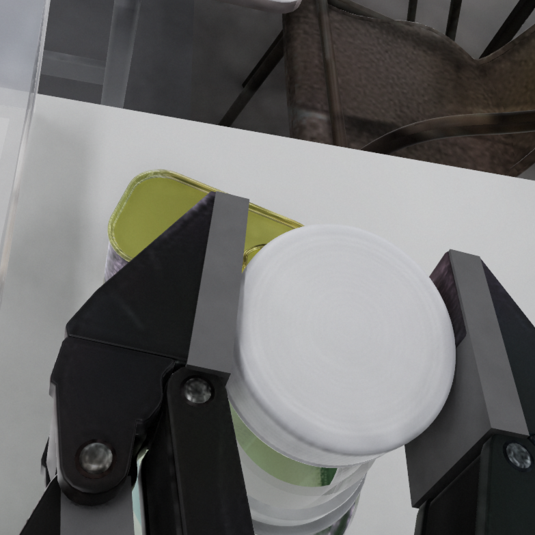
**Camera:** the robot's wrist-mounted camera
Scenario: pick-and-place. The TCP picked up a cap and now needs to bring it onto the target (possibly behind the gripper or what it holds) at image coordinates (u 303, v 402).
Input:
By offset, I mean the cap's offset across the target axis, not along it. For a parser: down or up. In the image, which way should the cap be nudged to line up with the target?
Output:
down
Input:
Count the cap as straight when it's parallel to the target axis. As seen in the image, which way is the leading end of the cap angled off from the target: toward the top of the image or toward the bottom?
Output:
top
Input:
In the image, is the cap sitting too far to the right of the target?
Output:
No
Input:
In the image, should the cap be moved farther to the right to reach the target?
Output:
Yes
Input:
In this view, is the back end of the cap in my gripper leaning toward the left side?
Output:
Yes
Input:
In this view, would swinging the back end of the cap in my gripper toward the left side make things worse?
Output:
Yes
